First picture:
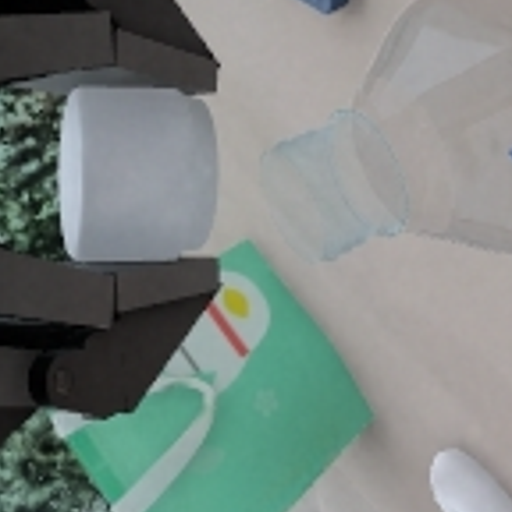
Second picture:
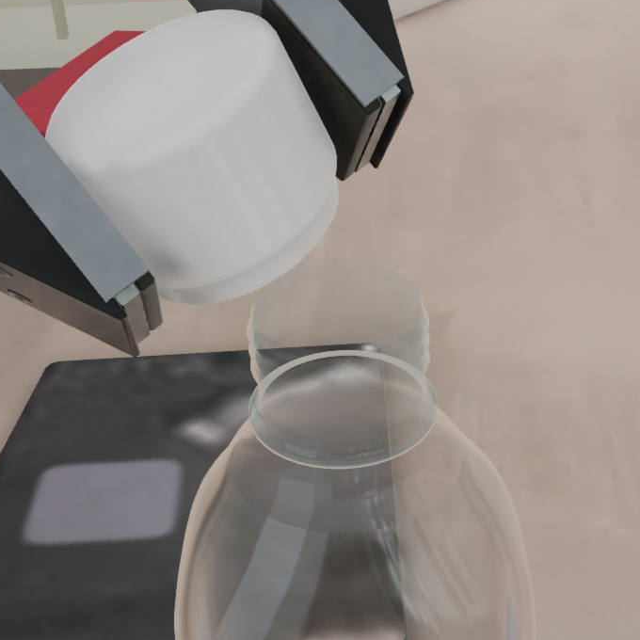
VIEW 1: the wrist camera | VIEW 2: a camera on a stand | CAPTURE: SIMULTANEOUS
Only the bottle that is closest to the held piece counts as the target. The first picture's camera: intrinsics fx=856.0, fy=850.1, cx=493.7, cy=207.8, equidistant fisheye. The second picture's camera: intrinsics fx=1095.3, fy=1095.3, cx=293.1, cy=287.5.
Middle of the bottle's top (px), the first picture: (299, 203)
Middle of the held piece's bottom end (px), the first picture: (195, 173)
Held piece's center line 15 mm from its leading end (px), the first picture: (118, 173)
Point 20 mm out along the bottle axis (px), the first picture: (212, 244)
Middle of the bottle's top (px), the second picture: (337, 315)
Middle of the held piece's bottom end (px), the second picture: (239, 227)
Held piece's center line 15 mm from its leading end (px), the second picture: (189, 141)
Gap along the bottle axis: 18.3 mm
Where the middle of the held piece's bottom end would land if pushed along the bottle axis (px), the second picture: (250, 342)
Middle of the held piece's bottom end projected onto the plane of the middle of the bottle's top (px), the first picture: (277, 139)
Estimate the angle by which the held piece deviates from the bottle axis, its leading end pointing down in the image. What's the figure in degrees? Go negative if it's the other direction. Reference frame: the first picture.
+22
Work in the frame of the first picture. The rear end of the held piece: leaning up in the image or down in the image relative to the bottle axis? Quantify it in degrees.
22 degrees up
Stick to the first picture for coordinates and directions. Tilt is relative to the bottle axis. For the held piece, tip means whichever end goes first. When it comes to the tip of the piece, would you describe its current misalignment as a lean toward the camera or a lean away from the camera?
Away
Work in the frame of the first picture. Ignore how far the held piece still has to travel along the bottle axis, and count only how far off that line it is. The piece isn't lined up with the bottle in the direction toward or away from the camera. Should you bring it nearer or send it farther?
Farther
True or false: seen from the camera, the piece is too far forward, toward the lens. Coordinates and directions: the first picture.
True
